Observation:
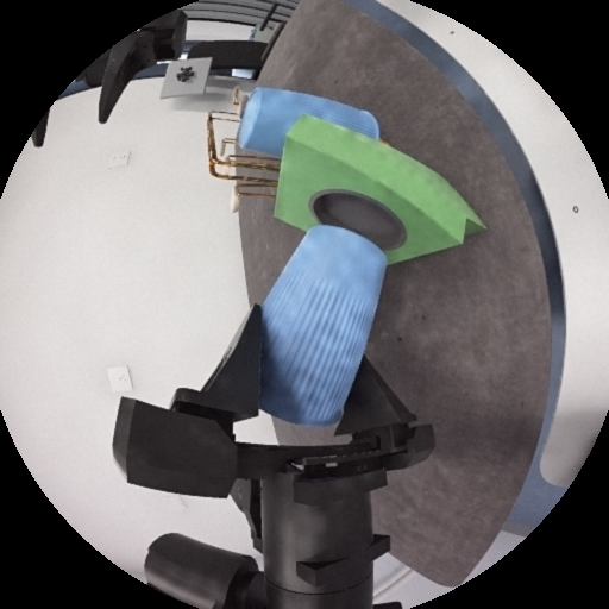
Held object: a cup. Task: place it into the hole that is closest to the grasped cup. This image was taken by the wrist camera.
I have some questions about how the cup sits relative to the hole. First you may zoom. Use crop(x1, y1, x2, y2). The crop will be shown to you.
crop(200, 90, 530, 420)
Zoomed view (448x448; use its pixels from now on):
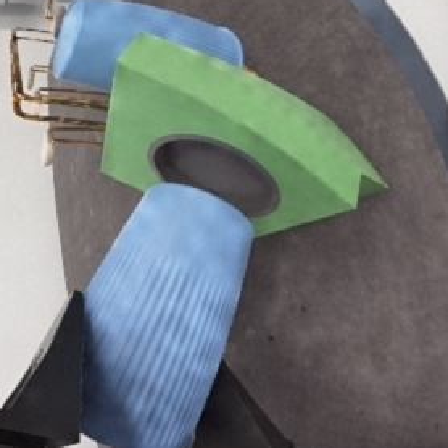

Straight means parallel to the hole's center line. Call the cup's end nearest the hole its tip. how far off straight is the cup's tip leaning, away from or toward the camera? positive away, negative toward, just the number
-2.6°

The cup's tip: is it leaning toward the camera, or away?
toward
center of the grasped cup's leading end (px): x=200, y=212
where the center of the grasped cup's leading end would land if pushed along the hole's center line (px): x=211, y=187

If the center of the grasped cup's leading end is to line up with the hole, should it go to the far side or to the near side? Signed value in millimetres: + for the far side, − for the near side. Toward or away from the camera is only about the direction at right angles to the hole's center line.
-6.8

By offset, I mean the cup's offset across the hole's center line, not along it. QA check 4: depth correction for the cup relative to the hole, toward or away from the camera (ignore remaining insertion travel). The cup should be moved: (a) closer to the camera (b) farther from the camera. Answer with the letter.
a
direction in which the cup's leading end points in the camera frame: [0.40, -0.92, 0.02]
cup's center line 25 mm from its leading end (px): x=181, y=257
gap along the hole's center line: 15.3 mm
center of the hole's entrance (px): x=212, y=181
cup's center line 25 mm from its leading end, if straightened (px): x=181, y=256
